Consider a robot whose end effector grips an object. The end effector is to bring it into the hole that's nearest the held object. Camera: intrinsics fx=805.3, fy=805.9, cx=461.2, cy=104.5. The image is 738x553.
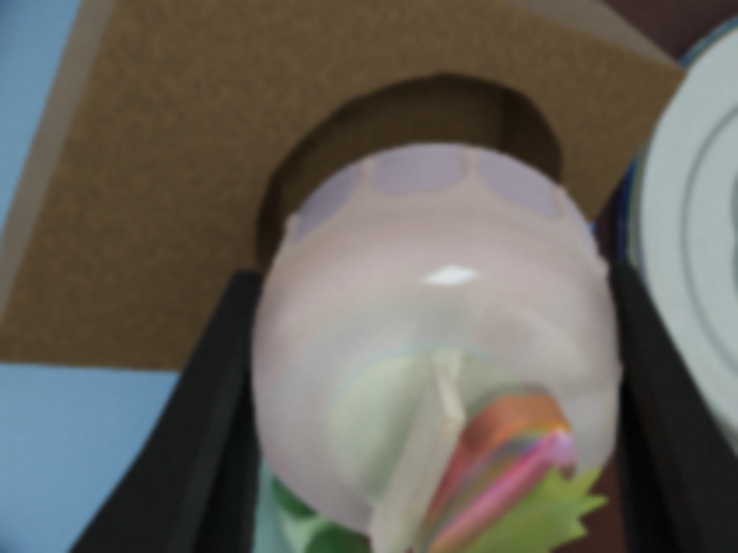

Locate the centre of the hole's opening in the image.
(418, 215)

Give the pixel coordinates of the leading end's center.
(439, 288)

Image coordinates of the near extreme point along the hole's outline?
(357, 95)

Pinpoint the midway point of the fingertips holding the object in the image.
(435, 279)

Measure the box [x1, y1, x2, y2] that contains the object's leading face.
[274, 143, 600, 412]

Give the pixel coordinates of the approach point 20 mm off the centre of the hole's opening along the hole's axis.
(452, 279)

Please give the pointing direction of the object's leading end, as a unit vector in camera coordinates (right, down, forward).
[-0.02, -0.40, 0.92]

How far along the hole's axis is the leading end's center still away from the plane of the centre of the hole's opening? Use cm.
1.44 cm

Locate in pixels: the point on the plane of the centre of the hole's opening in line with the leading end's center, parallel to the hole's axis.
(416, 243)

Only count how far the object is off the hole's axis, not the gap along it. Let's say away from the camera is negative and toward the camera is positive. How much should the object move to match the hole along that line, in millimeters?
+7.1 mm

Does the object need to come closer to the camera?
Yes.

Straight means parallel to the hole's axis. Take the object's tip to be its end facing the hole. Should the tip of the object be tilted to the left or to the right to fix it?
The tip should be tilted to the left.

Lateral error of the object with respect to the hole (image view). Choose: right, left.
Left

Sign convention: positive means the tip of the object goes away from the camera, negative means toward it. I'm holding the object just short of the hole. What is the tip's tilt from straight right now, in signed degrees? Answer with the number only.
16
